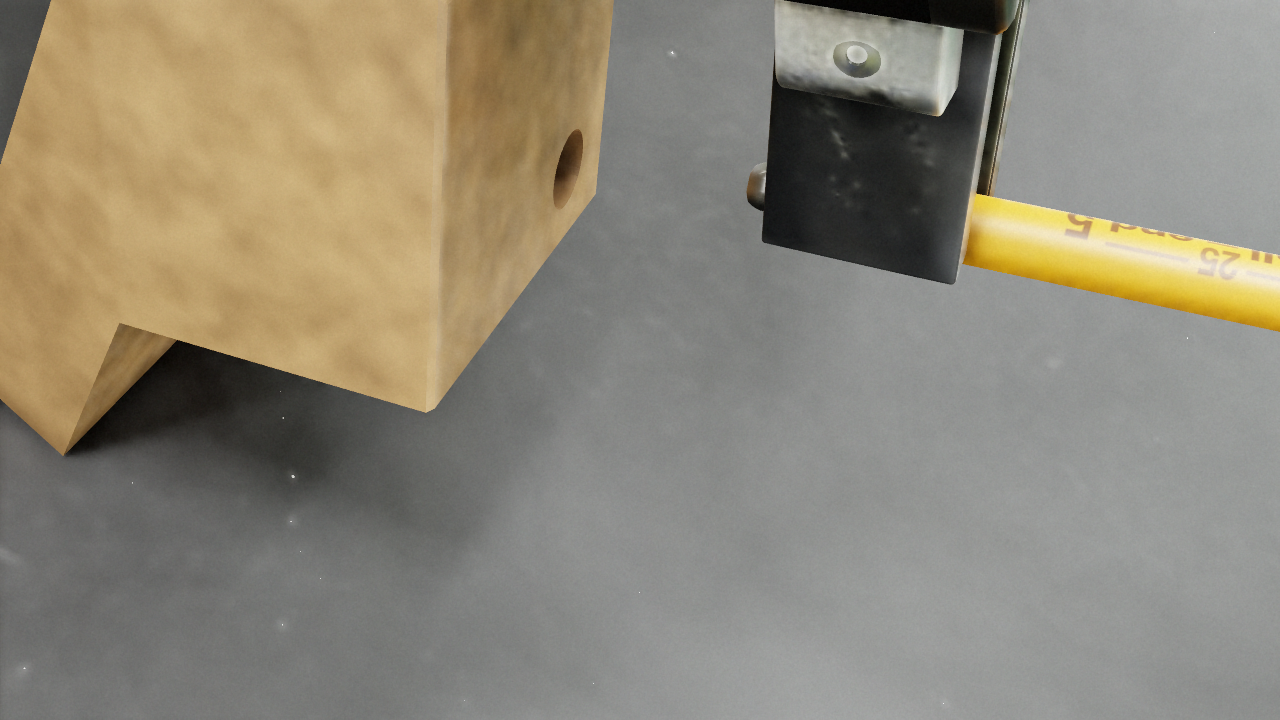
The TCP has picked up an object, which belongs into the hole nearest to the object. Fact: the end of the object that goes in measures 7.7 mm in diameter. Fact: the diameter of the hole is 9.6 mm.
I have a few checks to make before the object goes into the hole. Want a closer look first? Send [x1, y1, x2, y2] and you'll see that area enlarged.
[520, 10, 830, 320]
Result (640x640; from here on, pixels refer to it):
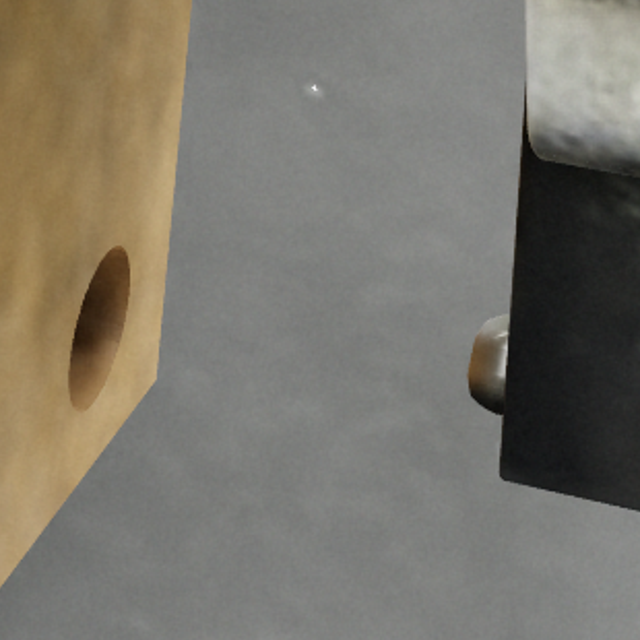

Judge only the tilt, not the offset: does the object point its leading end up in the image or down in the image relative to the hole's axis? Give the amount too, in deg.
down, 2°

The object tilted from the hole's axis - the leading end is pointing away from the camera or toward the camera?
away

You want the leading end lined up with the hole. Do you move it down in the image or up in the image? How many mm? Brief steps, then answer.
Leading end at (477, 358), hole at (99, 329)
Gap along the axis ≈ 21.4 mm
Pushed straight in, it lands at (106, 264)
Its miss has a component of 64.2 px up in the image
Scale that way ≈ 18.09 px/mm
Offset = 64.2 / 18.09 = 3.5 mm
Answer: down, 3.5 mm

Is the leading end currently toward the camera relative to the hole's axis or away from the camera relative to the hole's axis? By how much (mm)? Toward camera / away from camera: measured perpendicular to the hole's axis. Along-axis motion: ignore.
toward, 1.7 mm

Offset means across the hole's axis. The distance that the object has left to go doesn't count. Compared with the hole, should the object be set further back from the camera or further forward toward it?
Further back

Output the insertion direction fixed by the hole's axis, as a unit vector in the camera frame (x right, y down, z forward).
[-0.94, -0.26, 0.21]

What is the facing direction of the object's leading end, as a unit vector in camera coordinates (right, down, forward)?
[-0.94, -0.22, 0.25]

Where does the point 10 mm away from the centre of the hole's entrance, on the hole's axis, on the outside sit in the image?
(268, 372)
